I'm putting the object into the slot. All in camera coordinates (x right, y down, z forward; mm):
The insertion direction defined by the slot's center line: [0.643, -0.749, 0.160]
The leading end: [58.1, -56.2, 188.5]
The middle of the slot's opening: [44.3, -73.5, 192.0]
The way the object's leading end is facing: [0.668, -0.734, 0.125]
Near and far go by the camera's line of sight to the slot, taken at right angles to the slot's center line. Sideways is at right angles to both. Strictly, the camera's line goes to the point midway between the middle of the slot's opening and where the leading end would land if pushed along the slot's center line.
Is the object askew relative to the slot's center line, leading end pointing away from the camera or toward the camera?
toward
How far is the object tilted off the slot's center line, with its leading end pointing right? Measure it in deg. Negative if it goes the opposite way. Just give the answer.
2
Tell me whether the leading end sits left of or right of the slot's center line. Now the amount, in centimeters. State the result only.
right, 2.2 cm
